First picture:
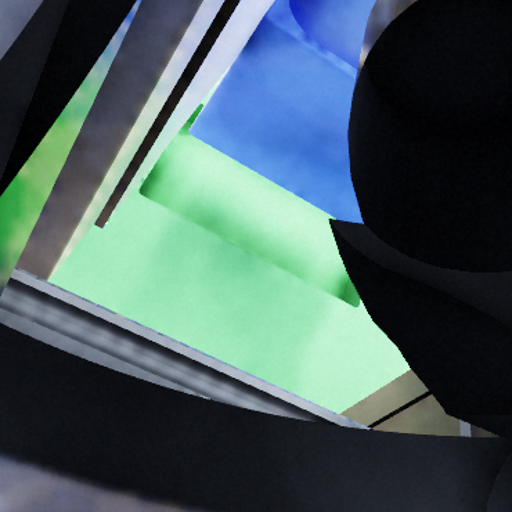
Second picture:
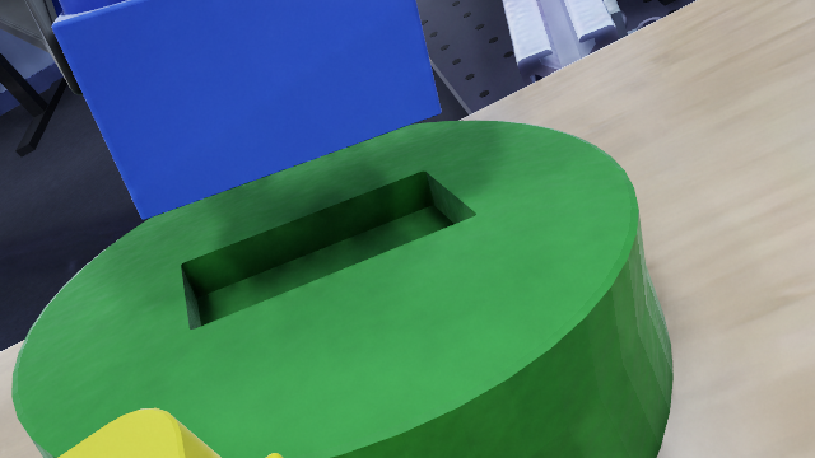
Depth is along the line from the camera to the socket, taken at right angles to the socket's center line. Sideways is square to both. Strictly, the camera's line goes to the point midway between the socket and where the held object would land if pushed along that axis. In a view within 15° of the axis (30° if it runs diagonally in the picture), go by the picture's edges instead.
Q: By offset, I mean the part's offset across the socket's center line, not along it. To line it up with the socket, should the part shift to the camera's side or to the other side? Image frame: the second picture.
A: the other side

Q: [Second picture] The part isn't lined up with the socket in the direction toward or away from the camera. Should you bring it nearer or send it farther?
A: Farther
